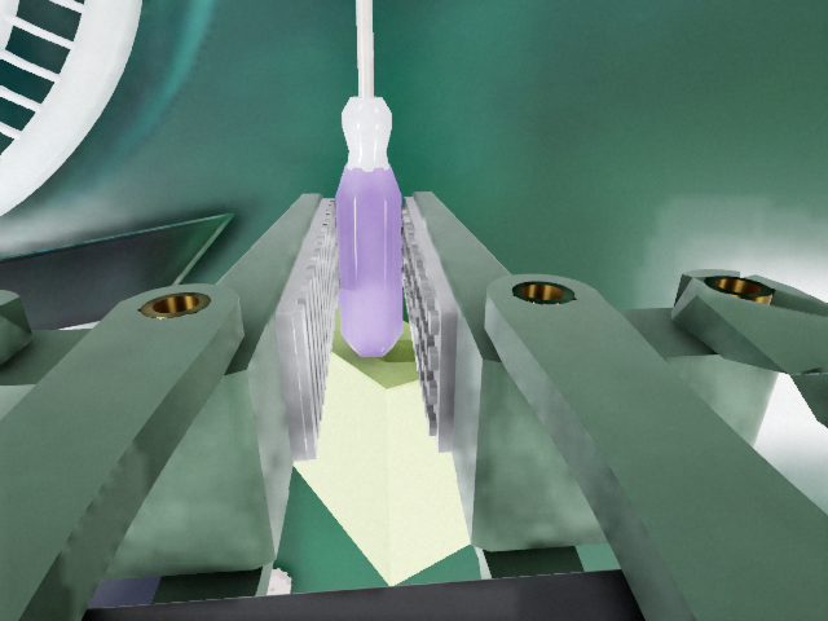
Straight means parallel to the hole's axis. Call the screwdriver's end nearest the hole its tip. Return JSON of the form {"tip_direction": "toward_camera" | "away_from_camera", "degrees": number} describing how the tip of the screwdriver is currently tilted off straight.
{"tip_direction": "away_from_camera", "degrees": 9}

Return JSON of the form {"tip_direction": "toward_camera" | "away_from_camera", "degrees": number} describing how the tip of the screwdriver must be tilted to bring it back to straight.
{"tip_direction": "toward_camera", "degrees": 9}

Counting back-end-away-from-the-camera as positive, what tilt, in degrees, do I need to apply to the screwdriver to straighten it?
9 degrees

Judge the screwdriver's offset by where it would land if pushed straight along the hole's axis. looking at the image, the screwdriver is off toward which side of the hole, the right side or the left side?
the left side

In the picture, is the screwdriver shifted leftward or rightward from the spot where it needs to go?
It's shifted leftward.

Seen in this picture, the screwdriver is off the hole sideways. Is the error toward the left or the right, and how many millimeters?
Toward the left, 7.8 mm
